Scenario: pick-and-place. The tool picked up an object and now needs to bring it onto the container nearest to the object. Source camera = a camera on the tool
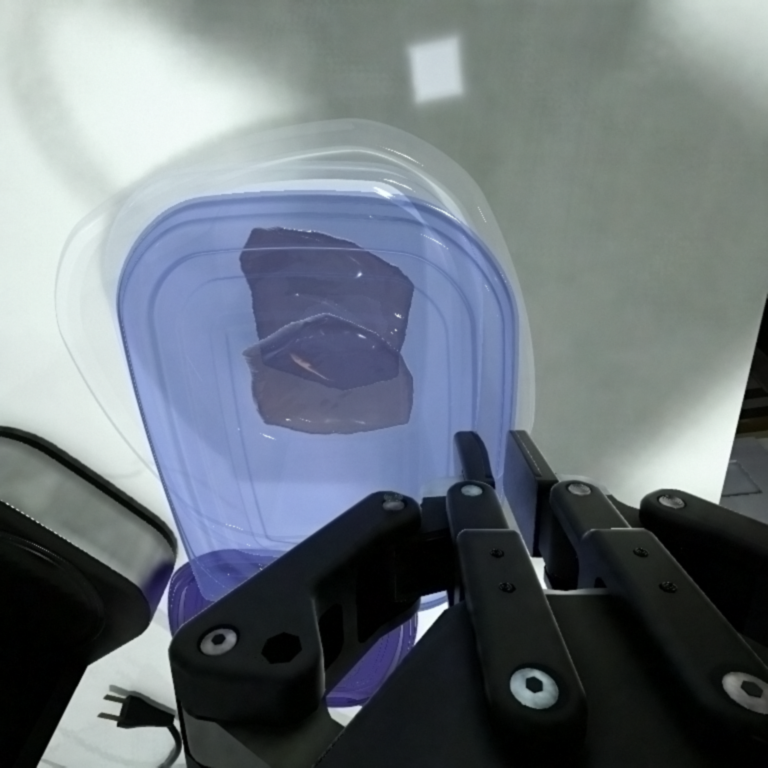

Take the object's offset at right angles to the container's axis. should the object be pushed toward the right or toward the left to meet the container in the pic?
toward the left
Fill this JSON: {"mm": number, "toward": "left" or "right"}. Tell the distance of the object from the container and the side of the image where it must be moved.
{"mm": 8.9, "toward": "left"}
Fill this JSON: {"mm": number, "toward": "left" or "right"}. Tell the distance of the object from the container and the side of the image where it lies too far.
{"mm": 8.9, "toward": "right"}
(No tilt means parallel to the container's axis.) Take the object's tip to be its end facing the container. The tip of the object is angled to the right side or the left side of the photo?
It is angled to the right side.
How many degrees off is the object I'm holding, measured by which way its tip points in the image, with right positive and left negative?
4°
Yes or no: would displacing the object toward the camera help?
Yes
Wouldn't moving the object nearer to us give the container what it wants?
Yes
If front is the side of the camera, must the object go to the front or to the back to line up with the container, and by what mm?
To the front, 7.1 mm.
